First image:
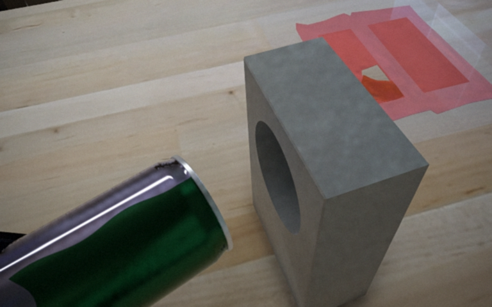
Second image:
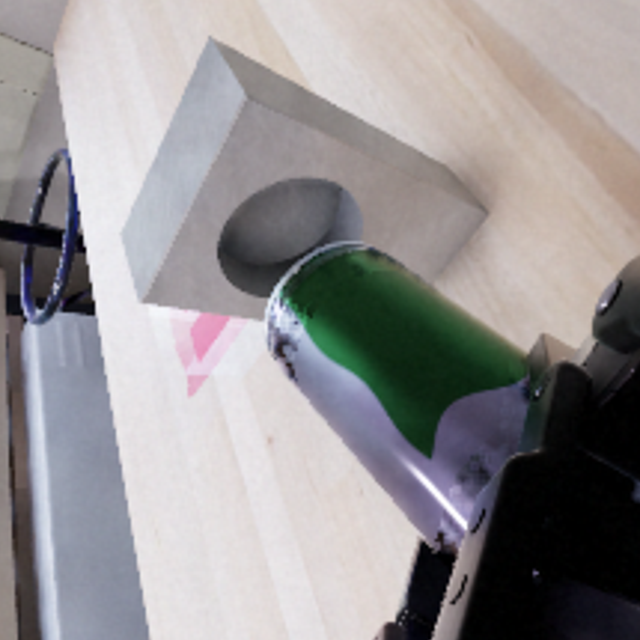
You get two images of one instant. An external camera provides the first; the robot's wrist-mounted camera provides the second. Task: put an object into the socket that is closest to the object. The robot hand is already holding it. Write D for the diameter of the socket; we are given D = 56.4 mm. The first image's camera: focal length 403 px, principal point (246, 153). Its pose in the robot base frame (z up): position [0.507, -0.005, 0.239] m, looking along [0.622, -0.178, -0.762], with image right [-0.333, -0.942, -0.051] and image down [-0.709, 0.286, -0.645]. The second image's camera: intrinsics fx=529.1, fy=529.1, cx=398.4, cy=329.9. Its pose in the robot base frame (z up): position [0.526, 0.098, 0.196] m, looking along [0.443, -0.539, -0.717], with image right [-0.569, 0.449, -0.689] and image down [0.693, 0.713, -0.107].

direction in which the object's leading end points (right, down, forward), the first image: [0.82, -0.49, 0.31]
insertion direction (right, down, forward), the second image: [-0.45, -0.71, 0.54]
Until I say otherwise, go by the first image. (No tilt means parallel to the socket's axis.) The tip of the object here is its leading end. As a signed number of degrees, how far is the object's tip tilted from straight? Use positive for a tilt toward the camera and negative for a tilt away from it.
-7°
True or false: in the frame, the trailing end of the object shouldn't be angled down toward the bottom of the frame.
True
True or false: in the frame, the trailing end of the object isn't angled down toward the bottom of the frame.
False
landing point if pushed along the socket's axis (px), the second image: (295, 242)
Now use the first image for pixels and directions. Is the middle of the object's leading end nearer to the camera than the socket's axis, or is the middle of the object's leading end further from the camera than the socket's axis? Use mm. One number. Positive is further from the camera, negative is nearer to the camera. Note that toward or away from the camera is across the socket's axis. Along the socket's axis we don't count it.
0.1
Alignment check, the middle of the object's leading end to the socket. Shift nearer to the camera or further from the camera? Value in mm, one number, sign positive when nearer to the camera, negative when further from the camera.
0.1
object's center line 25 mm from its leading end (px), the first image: (154, 231)
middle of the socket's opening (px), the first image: (275, 177)
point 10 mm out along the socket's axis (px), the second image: (303, 260)
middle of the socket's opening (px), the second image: (294, 243)
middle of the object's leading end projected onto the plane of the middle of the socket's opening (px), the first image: (276, 178)
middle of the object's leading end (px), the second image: (332, 310)
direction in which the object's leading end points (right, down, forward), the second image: [-0.61, -0.50, 0.61]
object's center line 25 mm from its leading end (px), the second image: (375, 349)
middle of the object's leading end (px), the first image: (202, 202)
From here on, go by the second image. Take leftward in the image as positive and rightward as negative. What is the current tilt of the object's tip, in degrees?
13°
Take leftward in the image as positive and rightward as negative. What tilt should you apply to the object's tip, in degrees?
-13°
